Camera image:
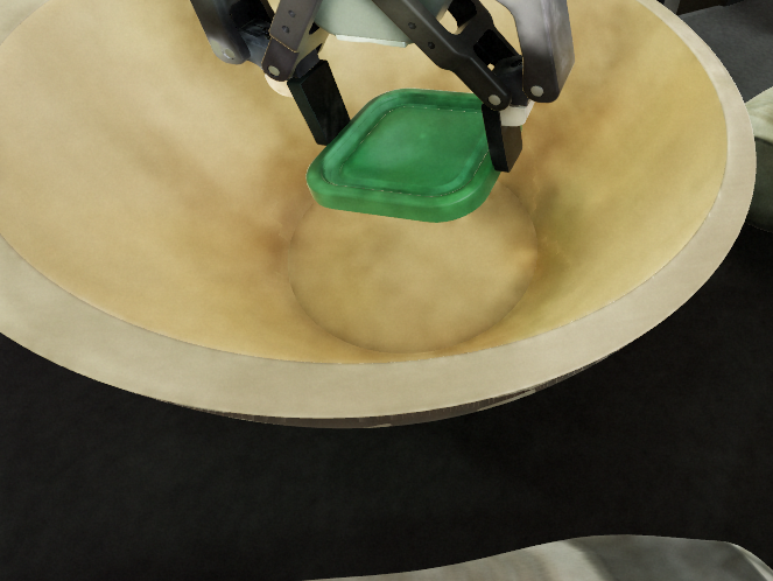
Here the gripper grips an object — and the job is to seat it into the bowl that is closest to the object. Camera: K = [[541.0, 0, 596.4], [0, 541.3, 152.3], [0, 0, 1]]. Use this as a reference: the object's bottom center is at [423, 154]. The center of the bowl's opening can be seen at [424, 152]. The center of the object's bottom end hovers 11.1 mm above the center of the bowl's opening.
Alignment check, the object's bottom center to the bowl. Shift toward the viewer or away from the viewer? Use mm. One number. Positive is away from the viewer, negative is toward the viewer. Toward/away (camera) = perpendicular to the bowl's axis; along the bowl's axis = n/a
14
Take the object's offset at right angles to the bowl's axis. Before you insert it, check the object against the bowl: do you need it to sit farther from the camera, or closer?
Farther
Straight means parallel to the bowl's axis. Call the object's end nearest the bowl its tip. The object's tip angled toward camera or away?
toward
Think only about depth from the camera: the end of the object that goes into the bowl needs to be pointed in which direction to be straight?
Away from the camera
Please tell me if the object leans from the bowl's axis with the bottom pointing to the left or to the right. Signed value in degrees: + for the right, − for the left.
13
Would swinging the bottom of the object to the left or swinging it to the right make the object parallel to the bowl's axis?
left
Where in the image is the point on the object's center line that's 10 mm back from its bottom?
[417, 137]
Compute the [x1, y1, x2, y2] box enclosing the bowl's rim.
[124, 33, 654, 380]
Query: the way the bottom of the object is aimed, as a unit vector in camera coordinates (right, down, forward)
[0.05, 0.76, 0.64]
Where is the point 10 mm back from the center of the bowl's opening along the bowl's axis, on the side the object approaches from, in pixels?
[424, 137]
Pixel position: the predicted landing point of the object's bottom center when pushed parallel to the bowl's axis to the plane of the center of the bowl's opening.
[423, 170]
